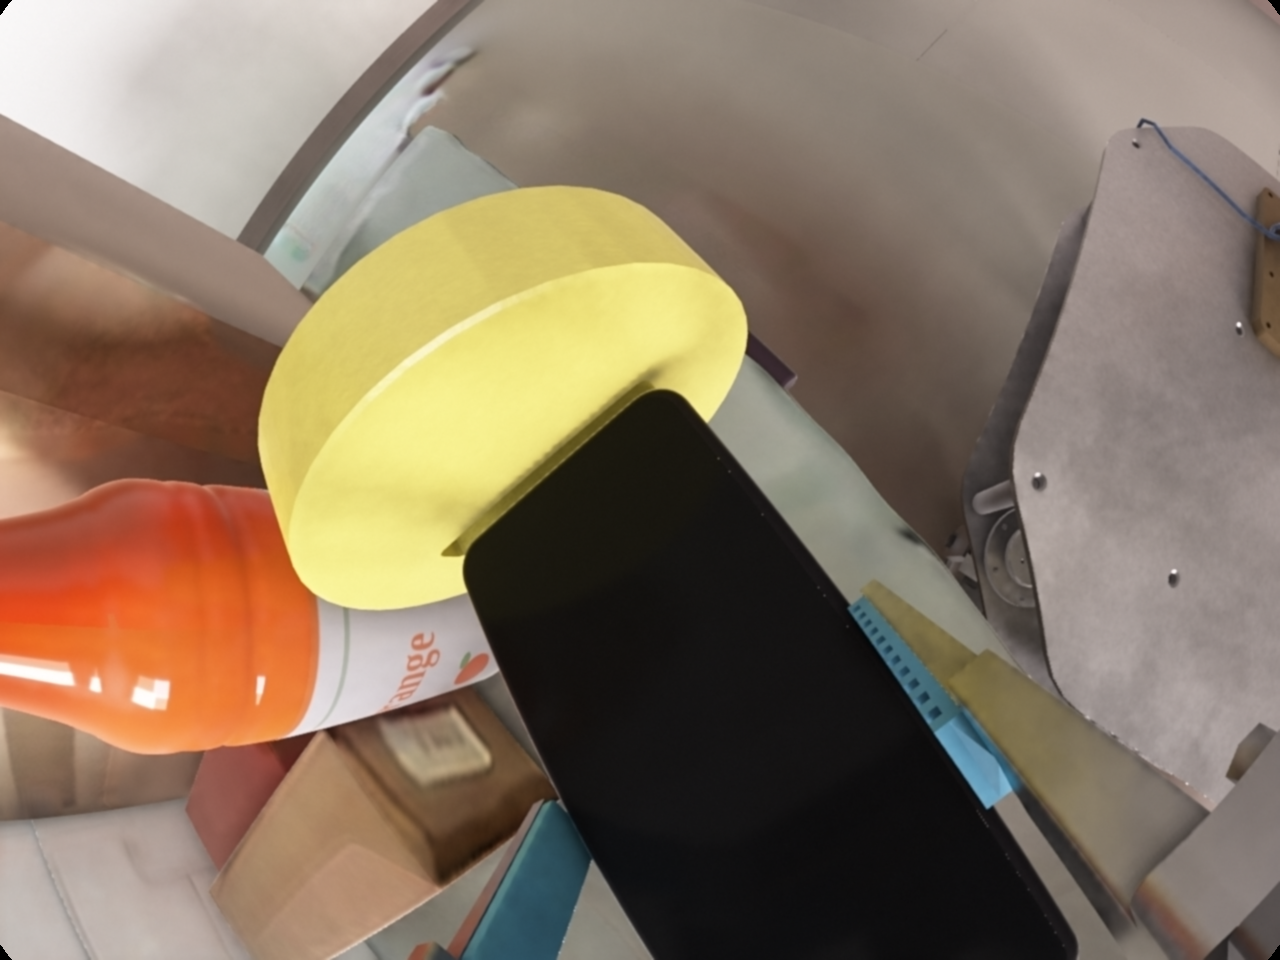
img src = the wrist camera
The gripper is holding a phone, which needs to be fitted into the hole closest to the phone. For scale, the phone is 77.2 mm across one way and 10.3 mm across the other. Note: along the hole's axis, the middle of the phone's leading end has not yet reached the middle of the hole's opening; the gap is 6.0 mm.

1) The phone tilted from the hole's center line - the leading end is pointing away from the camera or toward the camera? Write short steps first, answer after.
If it were straight, the phone would be seen about 67° from end-on
It's seen about 54° from end-on
Its tail end leans 67 - 54 = 13° toward the camera, so its leading end points away from the camera
Answer: Away

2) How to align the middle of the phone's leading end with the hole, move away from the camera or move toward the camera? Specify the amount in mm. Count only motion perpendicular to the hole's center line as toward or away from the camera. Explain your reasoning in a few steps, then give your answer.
Leading end at [558, 475], hole at [543, 476]
Gap along the axis ≈ 6.0 mm
Pushed straight in, it lands at [547, 457]
Its miss has a component of 13.3 px toward the camera
Scale that way ≈ 1.48 px/mm
Offset = 13.3 / 1.48 = 9.0 mm
Answer: Away, 9.0 mm

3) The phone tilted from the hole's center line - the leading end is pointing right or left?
Right

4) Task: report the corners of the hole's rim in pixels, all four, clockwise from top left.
[436, 556], [645, 377], [660, 392], [463, 557]

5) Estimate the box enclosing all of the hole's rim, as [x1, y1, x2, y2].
[436, 377, 660, 557]

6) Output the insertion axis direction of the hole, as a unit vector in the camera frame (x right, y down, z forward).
[-0.55, -0.78, 0.30]

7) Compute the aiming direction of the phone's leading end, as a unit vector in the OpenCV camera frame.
[-0.48, -0.71, 0.52]
